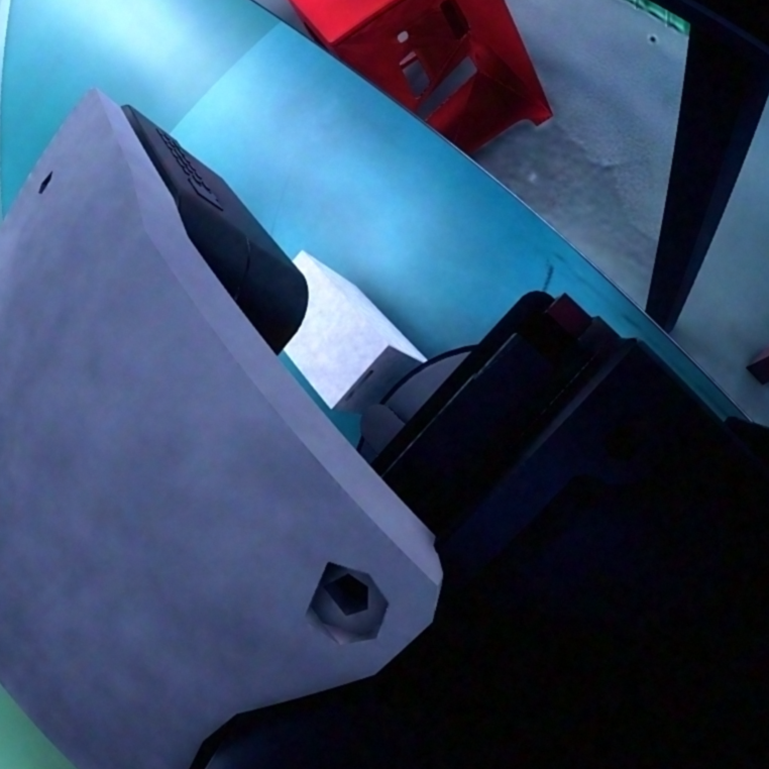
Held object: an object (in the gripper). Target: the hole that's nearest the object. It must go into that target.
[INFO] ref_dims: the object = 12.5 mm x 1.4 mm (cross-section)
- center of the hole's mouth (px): (358,386)
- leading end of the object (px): (366,410)
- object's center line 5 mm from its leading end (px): (375,421)
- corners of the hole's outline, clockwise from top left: (371,369), (374,371), (346,401), (343,400)
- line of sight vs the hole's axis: 65°
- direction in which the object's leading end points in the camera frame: [-0.69, -0.64, 0.33]
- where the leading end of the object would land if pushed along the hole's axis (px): (352,394)

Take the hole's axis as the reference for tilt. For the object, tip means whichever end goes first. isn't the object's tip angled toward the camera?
no

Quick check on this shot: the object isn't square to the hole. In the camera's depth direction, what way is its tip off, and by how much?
Away from the camera, 5°

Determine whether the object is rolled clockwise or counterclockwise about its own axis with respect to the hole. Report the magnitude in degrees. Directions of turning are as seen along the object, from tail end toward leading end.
clockwise, 3°

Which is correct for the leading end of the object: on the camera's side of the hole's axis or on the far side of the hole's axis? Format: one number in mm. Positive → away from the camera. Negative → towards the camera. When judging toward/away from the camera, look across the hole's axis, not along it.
1.1

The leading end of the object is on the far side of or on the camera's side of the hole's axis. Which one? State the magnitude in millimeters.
far side, 1.1 mm

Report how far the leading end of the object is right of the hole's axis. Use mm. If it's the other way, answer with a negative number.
-3.2
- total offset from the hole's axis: 3.4 mm
